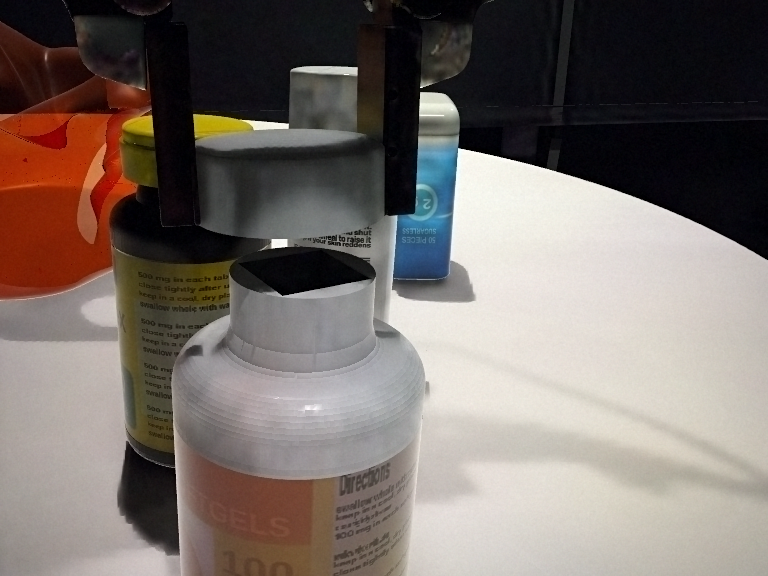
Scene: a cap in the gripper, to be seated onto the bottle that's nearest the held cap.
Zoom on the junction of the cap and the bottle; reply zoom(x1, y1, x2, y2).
zoom(60, 0, 400, 340)
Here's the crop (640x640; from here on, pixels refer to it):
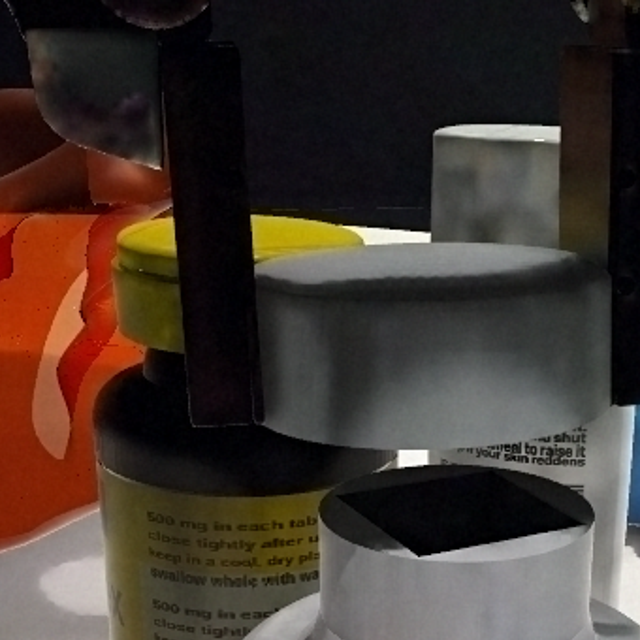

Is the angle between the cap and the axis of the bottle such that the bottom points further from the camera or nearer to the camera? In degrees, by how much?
nearer, 2°

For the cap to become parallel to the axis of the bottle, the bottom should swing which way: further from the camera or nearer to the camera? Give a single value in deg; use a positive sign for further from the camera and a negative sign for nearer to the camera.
2

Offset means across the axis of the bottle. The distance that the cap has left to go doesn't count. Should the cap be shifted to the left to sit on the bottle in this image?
No

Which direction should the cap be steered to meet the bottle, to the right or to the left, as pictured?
It should be steered to the right.

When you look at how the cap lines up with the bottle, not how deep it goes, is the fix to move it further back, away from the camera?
No

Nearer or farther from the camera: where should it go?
nearer

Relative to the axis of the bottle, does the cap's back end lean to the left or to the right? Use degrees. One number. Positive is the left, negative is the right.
3

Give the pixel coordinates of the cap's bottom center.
(433, 399)

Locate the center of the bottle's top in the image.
(458, 508)

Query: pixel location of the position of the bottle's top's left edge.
(317, 505)

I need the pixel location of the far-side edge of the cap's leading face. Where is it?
(436, 360)

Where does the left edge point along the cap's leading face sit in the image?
(252, 403)

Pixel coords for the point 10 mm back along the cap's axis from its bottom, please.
(430, 309)

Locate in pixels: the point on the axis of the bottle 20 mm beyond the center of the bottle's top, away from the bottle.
(462, 334)

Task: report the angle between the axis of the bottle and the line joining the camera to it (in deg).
69°

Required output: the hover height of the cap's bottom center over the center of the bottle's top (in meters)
0.012 m

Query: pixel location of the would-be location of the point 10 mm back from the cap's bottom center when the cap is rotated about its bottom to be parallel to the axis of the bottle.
(435, 310)

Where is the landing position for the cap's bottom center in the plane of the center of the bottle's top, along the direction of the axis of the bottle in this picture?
(432, 502)

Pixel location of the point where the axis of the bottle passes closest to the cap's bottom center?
(460, 405)
